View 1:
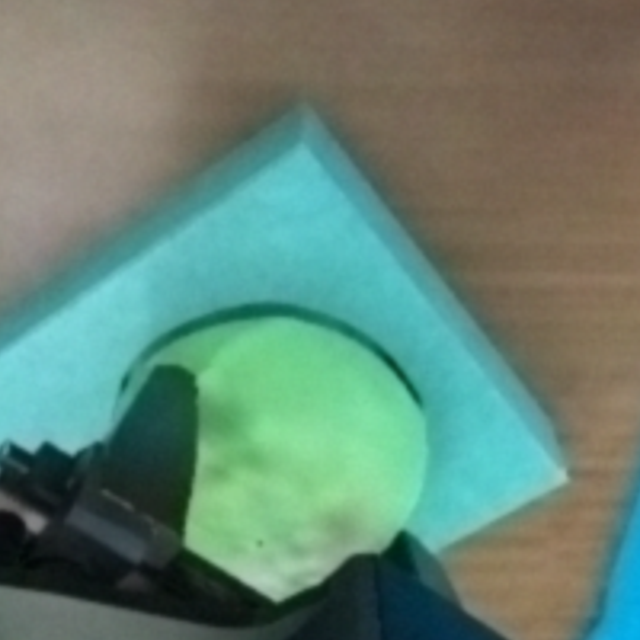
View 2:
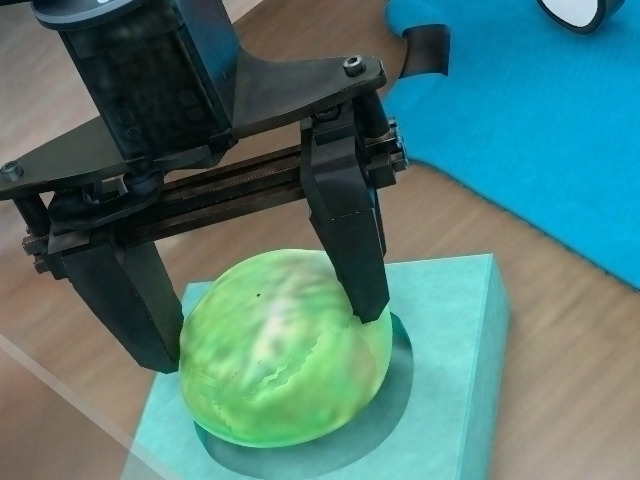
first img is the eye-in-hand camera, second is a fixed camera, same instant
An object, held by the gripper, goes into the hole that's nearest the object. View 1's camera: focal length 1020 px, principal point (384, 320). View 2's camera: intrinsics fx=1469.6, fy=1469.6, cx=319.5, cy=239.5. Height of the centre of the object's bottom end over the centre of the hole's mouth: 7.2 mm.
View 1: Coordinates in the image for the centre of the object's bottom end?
(268, 449)
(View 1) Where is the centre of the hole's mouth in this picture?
(266, 441)
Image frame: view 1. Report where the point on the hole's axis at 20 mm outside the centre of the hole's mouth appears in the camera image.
(261, 504)
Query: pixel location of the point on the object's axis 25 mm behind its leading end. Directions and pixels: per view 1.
(258, 533)
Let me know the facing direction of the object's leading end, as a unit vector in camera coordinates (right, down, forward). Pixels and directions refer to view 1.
[-0.02, -0.51, 0.86]
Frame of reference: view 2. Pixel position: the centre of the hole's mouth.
(304, 385)
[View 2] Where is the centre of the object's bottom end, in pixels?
(290, 361)
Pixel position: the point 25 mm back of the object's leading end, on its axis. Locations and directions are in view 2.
(258, 300)
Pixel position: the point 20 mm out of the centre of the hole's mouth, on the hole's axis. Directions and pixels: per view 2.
(281, 337)
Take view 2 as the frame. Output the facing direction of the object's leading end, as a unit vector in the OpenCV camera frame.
[0.33, 0.70, 0.63]
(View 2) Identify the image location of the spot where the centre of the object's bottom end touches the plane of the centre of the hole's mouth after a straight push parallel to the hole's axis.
(299, 378)
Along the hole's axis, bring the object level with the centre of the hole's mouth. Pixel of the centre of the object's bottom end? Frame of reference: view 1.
(270, 428)
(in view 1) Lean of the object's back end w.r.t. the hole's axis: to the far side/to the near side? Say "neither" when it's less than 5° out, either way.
neither
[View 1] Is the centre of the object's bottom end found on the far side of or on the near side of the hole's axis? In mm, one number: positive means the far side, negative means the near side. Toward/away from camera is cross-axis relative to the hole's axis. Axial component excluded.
-3.6
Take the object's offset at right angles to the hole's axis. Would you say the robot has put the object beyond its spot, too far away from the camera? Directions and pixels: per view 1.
No
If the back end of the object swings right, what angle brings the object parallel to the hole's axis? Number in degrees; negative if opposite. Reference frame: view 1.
1
